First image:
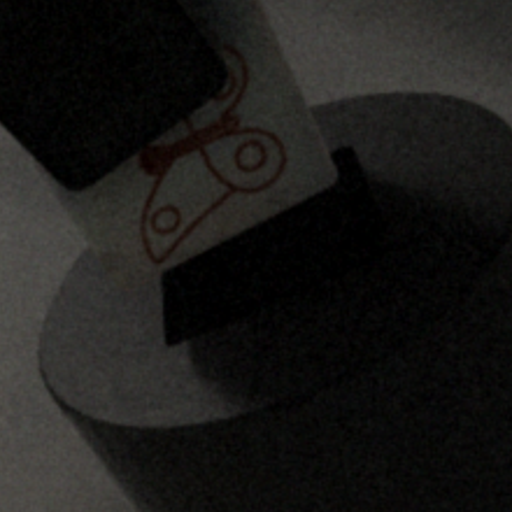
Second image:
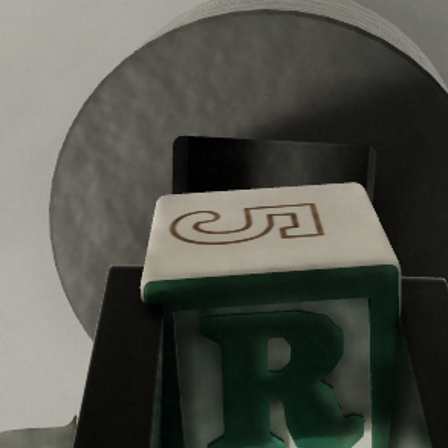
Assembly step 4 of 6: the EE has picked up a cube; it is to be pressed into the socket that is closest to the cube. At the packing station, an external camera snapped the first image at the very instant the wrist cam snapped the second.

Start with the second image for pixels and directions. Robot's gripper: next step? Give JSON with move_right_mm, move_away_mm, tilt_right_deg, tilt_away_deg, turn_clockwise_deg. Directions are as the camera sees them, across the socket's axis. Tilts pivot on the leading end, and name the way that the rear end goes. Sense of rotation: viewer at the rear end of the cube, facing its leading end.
{"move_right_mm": -0.4, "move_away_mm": -3.1, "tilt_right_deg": -6, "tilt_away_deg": 0, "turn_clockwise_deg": 5}

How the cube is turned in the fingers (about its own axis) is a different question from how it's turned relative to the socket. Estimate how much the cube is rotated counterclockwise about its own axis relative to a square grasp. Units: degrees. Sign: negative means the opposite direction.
6
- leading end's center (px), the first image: (207, 180)
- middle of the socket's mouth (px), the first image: (264, 239)
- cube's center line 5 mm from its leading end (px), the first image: (190, 150)
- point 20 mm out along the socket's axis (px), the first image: (200, 113)
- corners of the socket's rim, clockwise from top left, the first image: (158, 229), (351, 141), (395, 252), (164, 350)
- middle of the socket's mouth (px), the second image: (270, 235)
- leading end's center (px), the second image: (265, 281)
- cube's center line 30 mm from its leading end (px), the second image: (274, 383)
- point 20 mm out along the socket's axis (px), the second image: (262, 285)
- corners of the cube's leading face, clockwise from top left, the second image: (154, 193), (363, 179), (368, 363), (172, 378)
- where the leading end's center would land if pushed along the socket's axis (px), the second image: (269, 253)
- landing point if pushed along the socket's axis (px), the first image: (243, 249)
